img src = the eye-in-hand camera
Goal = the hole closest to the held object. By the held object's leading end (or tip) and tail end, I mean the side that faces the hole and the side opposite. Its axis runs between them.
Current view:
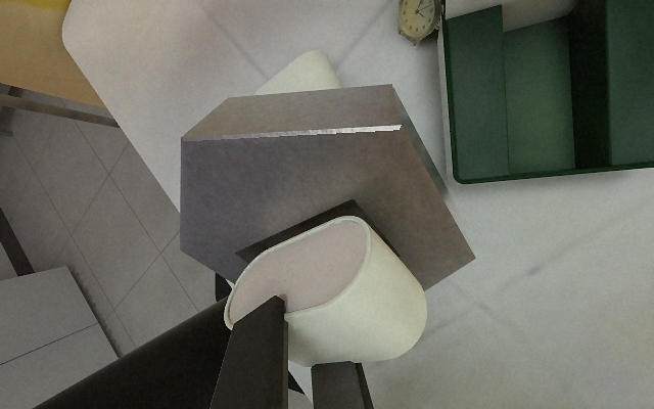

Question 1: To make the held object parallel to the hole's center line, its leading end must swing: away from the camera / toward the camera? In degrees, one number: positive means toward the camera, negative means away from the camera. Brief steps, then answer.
Leading end at [326, 259]
30 mm back along its center line: [316, 321]
If it were straight, that would be at [317, 321]
The difference has a component of 0.2 px toward the camera
At about 1.04 px/mm, that's 0.2 / 1.04 = 0.2 mm
Its tail end leans asin(0.2 / 30) = 0° that way
Answer: 0

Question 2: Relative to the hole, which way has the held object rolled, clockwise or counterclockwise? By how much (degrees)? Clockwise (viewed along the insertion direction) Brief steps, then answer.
Across its leading end, its midline runs from [288, 272] to [373, 242]
Matched to the hole, that would run from [287, 272] to [373, 243]
So it's rolled about 2° counterclockwise
Answer: 2 degrees counterclockwise

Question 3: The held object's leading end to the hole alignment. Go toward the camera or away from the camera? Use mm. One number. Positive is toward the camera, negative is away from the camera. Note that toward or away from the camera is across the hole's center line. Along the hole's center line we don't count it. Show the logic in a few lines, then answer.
Leading end at [326, 259], hole at [312, 254]
Gap along the axis ≈ 4.1 mm
Pushed straight in, it lands at [327, 252]
Its miss has a component of 4.9 px toward the camera
Scale that way ≈ 1.18 px/mm
Offset = 4.9 / 1.18 = 4.2 mm
Answer: -4.2

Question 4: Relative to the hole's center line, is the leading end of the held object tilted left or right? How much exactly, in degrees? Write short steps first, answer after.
Leading end at [326, 259]
30 mm back along its center line: [316, 321]
If it were straight, that would be at [317, 321]
The difference has a component of 1.1 px left
At about 2.5 px/mm, that's 1.1 / 2.5 = 0.4 mm
Its tail end leans asin(0.4 / 30) = 1° that way, so its leading end points right
Answer: 1 degree right

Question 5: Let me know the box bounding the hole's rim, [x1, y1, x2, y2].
[233, 198, 401, 290]

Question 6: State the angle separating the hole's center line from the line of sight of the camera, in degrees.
55
